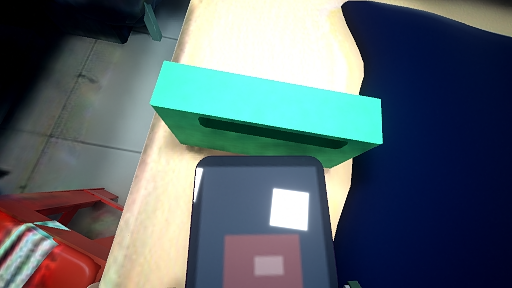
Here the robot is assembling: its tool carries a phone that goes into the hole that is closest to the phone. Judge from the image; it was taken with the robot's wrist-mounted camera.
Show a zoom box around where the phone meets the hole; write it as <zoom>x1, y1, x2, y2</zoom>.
<zoom>110, 10, 370, 270</zoom>
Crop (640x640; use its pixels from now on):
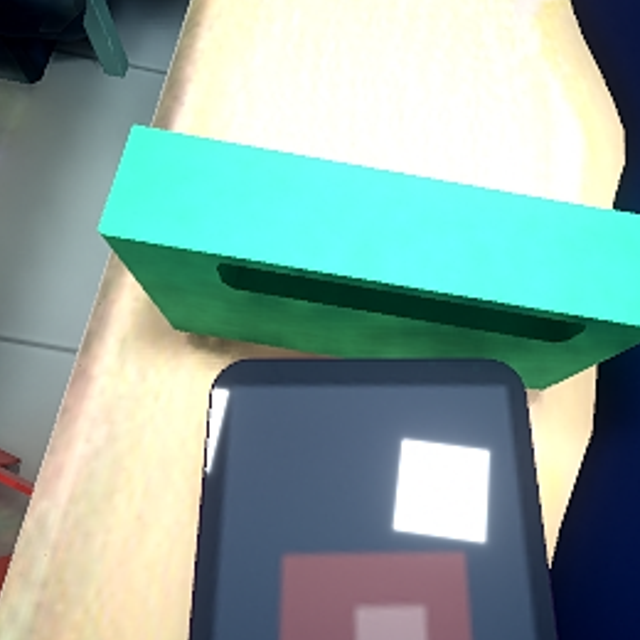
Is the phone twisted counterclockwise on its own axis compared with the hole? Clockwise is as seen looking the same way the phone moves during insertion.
yes
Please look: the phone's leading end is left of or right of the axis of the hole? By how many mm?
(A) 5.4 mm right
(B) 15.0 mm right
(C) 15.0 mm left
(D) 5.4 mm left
D
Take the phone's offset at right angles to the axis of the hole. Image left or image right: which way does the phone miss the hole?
Image left
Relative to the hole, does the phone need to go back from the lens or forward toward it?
Forward toward the lens, 15.8 mm.
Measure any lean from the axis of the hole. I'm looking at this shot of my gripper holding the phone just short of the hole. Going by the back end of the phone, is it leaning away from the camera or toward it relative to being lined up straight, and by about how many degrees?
Toward the camera, 2°
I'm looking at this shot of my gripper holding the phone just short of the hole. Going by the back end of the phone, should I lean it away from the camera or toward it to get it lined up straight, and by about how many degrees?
Away from the camera, 2°
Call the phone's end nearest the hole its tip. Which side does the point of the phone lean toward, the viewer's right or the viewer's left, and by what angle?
The viewer's left, 9°
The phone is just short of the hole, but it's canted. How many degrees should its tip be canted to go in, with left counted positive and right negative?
-9°
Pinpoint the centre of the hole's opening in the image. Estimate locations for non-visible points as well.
(400, 305)
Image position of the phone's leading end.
(369, 360)
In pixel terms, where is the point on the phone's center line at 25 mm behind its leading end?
(371, 465)
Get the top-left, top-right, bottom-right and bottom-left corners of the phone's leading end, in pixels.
(228, 355), (508, 355), (499, 365), (234, 365)
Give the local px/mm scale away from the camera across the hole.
1.7
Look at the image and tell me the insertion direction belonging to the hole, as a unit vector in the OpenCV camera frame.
[0.14, -0.94, 0.32]
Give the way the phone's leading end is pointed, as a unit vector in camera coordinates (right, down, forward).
[-0.01, -0.93, 0.36]
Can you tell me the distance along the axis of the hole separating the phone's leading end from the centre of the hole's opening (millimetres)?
9.1
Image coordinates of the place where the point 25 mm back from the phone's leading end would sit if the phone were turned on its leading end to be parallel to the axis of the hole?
(353, 464)
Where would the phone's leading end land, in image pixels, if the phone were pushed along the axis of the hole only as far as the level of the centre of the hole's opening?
(374, 325)
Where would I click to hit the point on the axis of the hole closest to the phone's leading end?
(395, 344)
